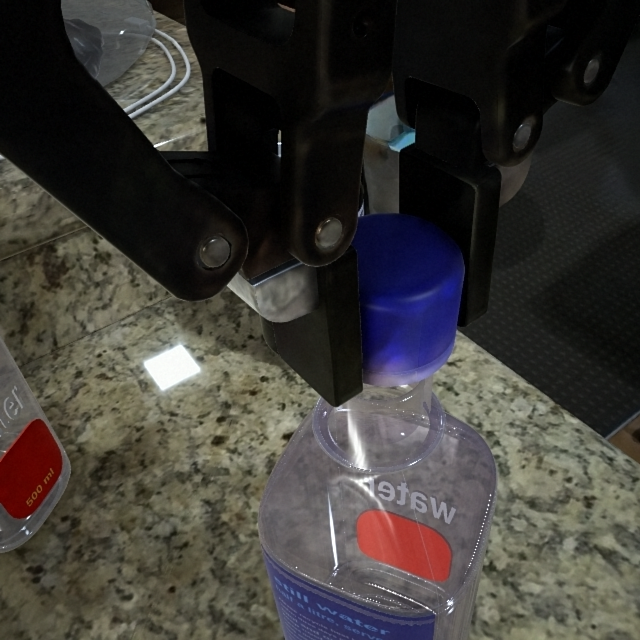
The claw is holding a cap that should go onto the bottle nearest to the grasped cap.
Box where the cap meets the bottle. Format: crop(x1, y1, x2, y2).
crop(250, 240, 490, 480)
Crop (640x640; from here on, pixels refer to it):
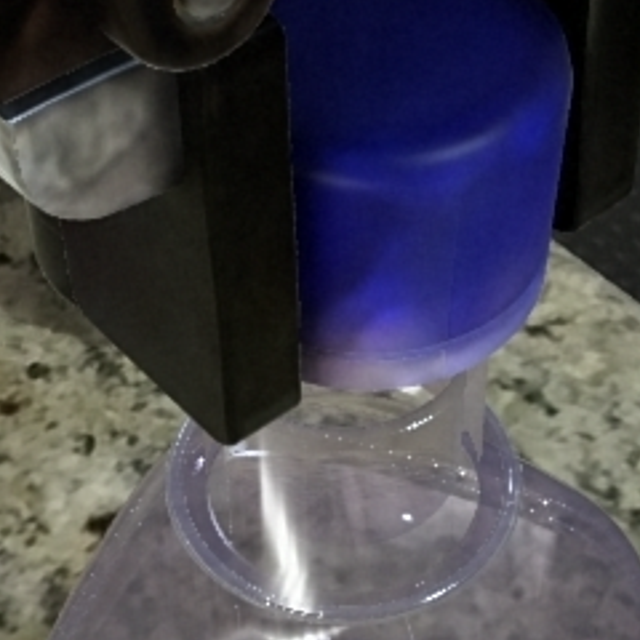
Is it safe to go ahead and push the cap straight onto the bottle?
Not yet. Tilt the cap's upper end 2° to the left and 4° further from the camera, pivoting on its lower end. Move the cap 1.7 mm to the left and 2.5 mm nearer to the camera. Then slide it straight on.
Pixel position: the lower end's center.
[359, 247]
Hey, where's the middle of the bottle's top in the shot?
[340, 329]
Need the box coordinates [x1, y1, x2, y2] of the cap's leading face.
[177, 122, 545, 393]
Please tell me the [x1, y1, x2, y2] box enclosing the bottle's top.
[193, 229, 489, 443]
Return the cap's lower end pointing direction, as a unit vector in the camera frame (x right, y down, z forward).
[0.04, 0.69, 0.72]
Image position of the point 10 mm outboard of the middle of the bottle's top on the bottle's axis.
[339, 244]
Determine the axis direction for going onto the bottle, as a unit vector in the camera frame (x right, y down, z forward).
[0.07, 0.74, 0.67]
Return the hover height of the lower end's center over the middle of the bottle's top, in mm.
7.3 mm
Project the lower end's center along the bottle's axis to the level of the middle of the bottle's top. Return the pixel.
[359, 308]
